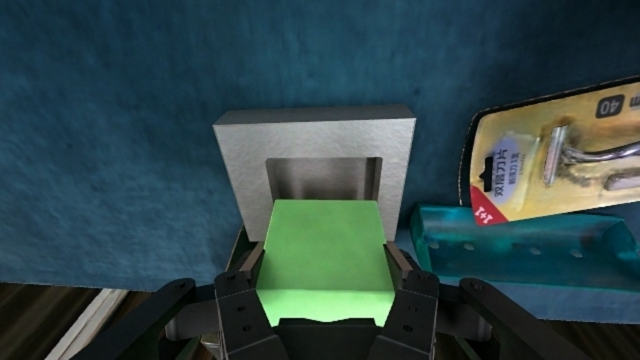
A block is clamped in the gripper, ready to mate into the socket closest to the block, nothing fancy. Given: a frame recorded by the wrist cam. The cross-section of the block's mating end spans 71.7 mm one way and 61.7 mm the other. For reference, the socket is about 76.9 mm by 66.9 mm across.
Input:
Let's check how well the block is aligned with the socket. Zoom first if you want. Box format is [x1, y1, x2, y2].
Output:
[160, 80, 430, 350]
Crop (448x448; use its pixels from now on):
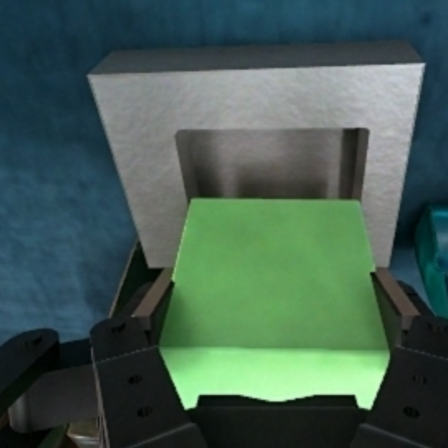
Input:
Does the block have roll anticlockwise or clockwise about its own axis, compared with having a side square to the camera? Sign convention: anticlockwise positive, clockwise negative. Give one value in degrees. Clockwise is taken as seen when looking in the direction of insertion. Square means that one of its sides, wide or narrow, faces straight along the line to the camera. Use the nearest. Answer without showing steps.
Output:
2
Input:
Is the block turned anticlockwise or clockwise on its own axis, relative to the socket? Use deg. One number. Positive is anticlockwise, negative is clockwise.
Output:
-2
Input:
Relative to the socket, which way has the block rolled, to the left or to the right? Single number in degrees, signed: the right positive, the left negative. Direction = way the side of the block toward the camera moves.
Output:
2
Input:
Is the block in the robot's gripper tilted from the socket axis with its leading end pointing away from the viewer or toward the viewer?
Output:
Toward
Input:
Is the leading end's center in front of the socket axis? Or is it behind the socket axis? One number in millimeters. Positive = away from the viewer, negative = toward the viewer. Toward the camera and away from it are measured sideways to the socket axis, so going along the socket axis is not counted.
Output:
26.7
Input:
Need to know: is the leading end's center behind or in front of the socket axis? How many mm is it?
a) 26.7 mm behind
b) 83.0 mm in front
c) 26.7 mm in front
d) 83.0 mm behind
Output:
a
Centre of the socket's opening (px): [272, 196]
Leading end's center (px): [274, 246]
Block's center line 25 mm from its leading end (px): [272, 292]
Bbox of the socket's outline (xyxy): [171, 125, 370, 249]
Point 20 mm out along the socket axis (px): [271, 228]
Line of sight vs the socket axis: 39°
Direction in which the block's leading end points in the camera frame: [0.05, -0.60, 0.80]
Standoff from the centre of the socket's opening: 3.8 mm
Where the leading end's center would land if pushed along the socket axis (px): [274, 240]
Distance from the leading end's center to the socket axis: 26.7 mm
